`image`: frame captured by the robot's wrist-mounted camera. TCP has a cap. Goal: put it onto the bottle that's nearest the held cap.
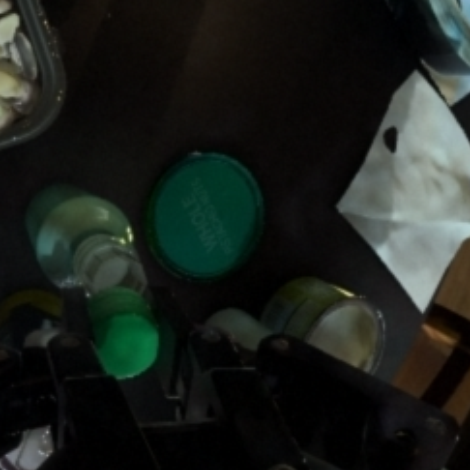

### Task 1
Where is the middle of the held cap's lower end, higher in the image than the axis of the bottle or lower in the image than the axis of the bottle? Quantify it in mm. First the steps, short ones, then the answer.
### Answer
Leading end at [115, 319], bottle at [120, 283]
Gap along the axis ≈ 4.7 mm
Pushed straight on, it lands at [112, 314]
Its miss has a component of 31.4 px down in the image
Scale that way ≈ 2.71 px/mm
Offset = 31.4 / 2.71 = 11.6 mm
Answer: Lower, 11.6 mm
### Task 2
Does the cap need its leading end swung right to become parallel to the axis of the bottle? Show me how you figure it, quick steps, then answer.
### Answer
Leading end at [115, 319]
10 mm back along its center line: [119, 332]
If it were straight, that would be at [122, 329]
The difference has a component of 2.4 px left
At about 2.93 px/mm, that's 2.4 / 2.93 = 0.8 mm
Its rear end leans asin(0.8 / 10) = 5° that way, so its leading end points right
Answer: No
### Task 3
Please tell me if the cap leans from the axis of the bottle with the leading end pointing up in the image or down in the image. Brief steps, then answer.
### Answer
Leading end at [115, 319]
10 mm back along its center line: [119, 332]
If it were straight, that would be at [122, 329]
The difference has a component of 3.4 px down in the image
At about 2.84 px/mm, that's 3.4 / 2.84 = 1.2 mm
Its rear end leans asin(1.2 / 10) = 7° that way, so its leading end points up in the image
Answer: Up
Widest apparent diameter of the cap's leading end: 70 px
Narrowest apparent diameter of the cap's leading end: 62 px
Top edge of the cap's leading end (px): [117, 286]
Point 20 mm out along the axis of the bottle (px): [135, 300]
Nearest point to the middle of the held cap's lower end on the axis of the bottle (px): [123, 286]
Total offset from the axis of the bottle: 11.8 mm
